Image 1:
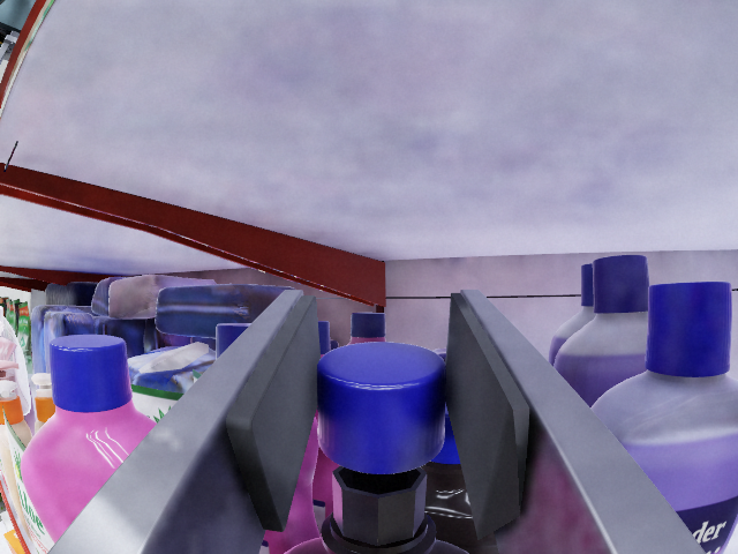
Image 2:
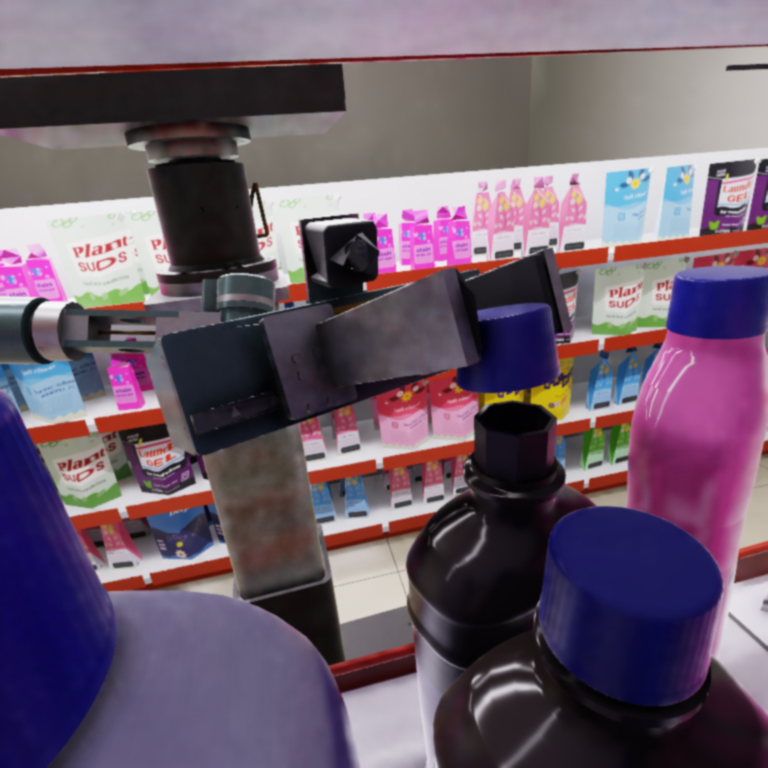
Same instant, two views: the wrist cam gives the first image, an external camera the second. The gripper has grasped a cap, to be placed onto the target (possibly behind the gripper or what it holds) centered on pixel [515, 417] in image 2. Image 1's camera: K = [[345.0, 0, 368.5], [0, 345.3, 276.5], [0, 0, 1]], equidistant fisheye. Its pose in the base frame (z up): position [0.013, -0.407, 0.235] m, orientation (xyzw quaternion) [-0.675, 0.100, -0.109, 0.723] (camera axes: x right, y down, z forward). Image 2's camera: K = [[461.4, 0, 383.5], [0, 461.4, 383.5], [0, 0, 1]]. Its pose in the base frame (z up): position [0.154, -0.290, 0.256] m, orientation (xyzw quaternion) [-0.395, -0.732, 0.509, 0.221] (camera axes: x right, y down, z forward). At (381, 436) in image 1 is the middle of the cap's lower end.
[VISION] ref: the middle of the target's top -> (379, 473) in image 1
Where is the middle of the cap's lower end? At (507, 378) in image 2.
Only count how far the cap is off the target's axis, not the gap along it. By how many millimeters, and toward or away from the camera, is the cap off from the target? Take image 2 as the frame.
2 mm away from the camera.

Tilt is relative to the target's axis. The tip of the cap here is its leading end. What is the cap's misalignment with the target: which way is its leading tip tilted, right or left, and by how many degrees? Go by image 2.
Right, 8 degrees

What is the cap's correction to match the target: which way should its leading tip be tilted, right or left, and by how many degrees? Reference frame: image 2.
Left, 8 degrees

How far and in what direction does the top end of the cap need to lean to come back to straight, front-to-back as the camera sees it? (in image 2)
7° toward the camera
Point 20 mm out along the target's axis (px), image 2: (517, 352)
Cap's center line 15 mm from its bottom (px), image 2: (501, 326)
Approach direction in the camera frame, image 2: [0.08, 0.92, 0.38]
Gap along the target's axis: 12 mm
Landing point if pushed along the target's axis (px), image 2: (506, 414)
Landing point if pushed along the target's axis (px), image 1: (380, 479)
